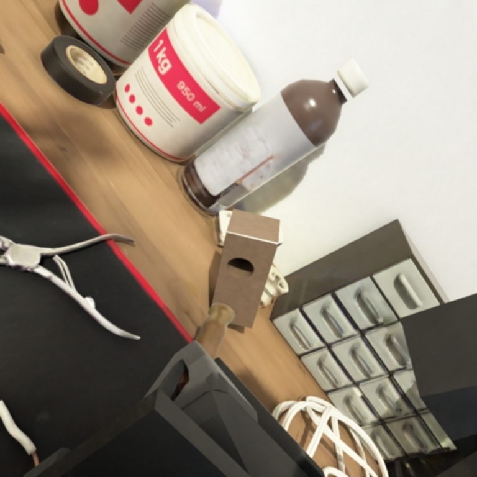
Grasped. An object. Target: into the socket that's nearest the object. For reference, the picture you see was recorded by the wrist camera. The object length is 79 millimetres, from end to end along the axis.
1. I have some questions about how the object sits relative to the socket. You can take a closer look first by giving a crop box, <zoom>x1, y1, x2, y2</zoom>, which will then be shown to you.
<zoom>120, 220, 310, 410</zoom>
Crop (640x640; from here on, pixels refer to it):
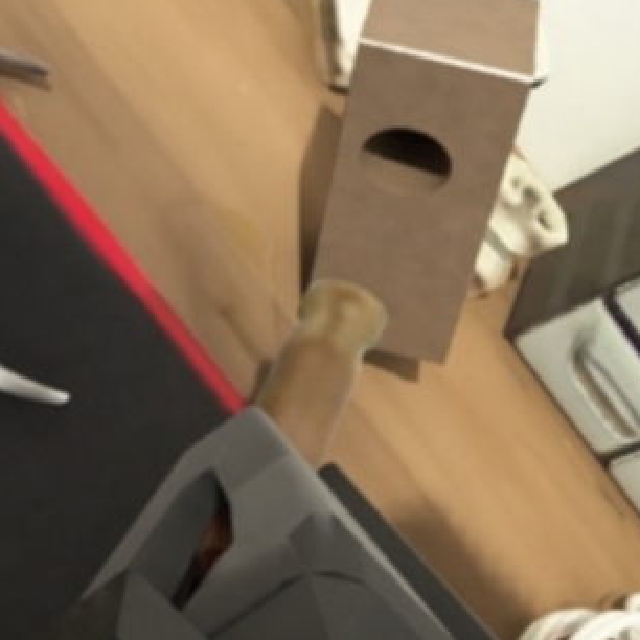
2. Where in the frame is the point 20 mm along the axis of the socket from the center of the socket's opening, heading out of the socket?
x=392, y=223
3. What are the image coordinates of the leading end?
x=347, y=303
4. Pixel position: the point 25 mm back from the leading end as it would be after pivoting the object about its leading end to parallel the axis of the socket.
x=320, y=416
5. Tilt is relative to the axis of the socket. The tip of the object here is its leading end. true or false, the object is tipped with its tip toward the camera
true
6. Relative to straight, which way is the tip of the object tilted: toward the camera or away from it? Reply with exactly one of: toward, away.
toward
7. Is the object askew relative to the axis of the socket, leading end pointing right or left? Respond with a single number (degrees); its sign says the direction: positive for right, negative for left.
+7.6
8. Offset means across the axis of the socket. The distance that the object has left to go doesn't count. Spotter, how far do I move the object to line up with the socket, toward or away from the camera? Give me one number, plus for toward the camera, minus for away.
-7.2 mm
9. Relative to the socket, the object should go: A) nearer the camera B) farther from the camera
B
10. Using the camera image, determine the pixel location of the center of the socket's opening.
x=405, y=162
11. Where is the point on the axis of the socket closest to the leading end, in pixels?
x=368, y=336
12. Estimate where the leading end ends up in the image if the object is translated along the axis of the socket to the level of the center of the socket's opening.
x=388, y=132
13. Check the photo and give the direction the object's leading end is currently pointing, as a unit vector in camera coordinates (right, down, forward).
[0.28, -0.57, 0.77]
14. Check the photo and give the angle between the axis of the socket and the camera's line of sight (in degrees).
39.3 deg
